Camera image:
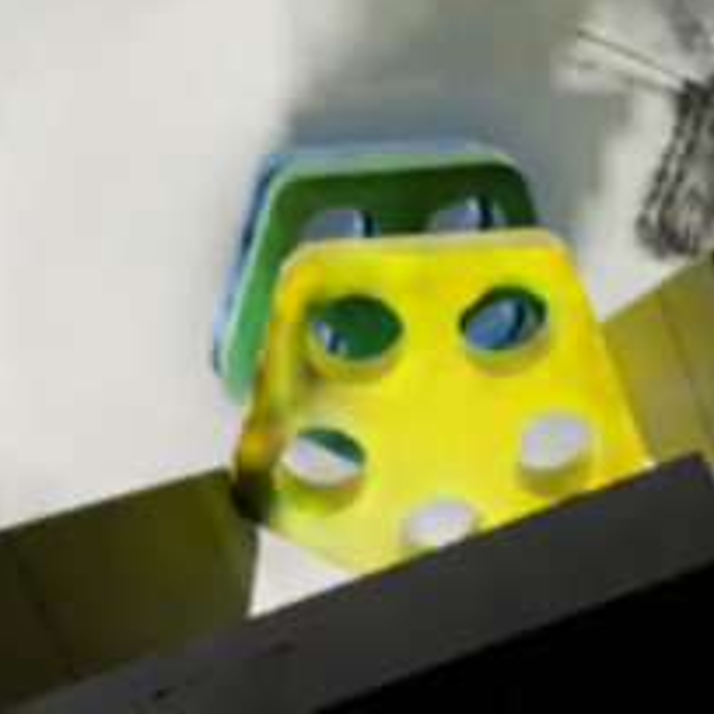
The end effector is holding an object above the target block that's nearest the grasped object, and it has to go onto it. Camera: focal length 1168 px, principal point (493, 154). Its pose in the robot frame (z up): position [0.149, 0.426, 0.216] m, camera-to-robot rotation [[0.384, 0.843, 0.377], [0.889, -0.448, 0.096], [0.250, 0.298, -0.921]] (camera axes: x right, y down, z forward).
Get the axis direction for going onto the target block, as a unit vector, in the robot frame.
[0.00, 0.00, -1.00]
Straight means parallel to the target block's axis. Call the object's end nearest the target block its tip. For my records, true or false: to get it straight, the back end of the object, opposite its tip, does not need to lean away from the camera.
False
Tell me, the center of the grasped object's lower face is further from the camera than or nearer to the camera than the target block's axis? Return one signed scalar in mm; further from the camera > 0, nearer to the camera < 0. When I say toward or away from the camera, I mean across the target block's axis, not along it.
3
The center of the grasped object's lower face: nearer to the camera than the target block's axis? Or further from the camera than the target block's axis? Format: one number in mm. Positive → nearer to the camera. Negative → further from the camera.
-3
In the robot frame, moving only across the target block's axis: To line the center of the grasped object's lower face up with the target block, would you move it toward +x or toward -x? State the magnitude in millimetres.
3 mm -x
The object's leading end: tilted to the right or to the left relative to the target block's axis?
Right
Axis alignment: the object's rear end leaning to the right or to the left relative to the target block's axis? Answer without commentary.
Left
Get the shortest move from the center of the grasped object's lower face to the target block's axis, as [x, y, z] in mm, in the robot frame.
[-3.3, 0.6, 0.0]
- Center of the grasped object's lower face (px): (435, 400)
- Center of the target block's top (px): (404, 320)
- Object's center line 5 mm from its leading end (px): (436, 417)
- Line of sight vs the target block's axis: 28°
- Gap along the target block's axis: 18 mm
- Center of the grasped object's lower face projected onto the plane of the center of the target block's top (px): (410, 339)
